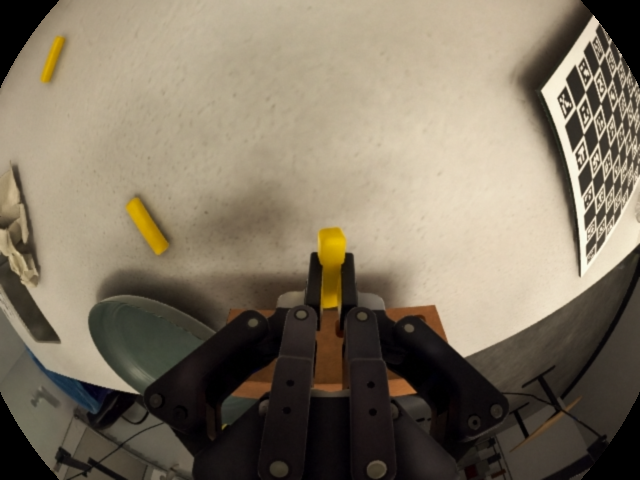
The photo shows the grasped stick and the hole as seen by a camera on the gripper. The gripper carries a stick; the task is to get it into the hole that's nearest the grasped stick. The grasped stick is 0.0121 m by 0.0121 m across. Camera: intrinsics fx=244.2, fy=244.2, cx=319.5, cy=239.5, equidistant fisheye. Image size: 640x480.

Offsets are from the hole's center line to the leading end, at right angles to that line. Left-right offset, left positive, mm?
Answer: 12.8 mm
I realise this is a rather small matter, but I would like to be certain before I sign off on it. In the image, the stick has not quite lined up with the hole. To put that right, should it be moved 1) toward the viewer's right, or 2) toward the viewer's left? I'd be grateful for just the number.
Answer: 1
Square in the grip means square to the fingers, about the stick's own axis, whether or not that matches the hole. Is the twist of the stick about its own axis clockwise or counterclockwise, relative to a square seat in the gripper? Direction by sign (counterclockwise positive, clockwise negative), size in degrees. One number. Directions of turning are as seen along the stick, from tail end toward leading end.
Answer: +14
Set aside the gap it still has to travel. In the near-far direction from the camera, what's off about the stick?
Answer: It's too far from the camera.
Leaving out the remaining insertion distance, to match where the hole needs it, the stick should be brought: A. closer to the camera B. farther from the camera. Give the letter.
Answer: A
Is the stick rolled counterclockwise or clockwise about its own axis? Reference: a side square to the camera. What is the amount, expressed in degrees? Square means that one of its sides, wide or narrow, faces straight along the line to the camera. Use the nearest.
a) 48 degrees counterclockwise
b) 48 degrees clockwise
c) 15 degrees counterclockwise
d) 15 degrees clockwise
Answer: c
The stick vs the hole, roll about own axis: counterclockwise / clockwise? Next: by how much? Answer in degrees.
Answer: counterclockwise, 11 degrees
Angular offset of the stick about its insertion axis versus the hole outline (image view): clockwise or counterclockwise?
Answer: counterclockwise
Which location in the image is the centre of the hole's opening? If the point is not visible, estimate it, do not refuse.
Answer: (346, 328)
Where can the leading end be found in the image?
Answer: (328, 301)
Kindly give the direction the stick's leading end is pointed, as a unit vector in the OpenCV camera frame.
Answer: [-0.01, 0.78, 0.63]
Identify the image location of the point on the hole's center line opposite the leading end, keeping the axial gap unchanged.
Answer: (348, 311)
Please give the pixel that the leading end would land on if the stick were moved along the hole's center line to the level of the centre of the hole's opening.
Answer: (327, 319)
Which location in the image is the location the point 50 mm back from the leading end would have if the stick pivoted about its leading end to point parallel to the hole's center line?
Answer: (330, 237)
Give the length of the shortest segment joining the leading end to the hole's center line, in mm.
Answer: 14.1 mm
